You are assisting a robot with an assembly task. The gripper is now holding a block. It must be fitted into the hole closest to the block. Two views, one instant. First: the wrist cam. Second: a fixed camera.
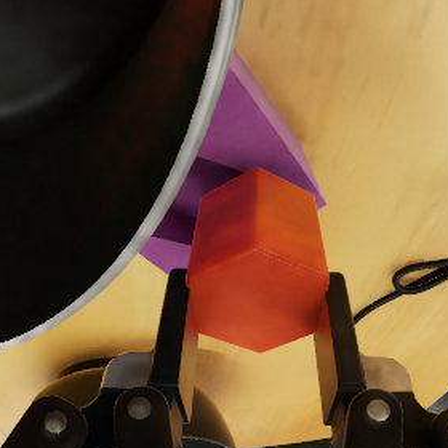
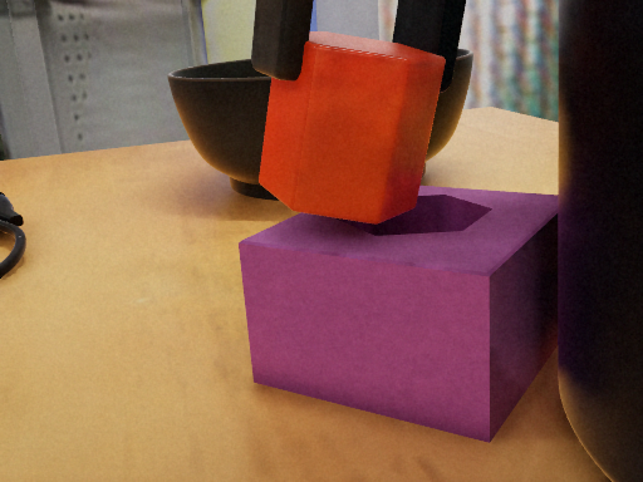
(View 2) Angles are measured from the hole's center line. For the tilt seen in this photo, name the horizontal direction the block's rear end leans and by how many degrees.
Right, 13°

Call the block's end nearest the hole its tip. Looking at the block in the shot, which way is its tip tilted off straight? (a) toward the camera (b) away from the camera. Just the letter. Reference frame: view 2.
b

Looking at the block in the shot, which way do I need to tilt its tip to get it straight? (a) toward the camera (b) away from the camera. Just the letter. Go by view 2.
a

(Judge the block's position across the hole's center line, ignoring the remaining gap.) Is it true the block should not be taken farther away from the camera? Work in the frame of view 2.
No

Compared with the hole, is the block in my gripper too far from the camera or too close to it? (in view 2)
It's too close to the camera.
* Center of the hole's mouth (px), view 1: [193, 204]
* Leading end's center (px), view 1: [258, 220]
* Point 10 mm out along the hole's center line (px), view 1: [195, 225]
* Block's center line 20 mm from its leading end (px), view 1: [258, 259]
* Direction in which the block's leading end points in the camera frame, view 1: [-0.04, -0.64, 0.77]
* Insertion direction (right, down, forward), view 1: [-0.20, -0.73, 0.65]
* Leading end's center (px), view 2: [336, 197]
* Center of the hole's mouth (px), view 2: [413, 213]
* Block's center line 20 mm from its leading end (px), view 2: [348, 122]
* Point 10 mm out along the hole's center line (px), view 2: [411, 177]
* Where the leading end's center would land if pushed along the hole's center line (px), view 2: [338, 224]
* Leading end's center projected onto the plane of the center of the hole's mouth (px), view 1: [254, 205]

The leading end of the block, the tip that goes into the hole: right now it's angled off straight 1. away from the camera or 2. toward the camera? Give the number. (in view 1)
1
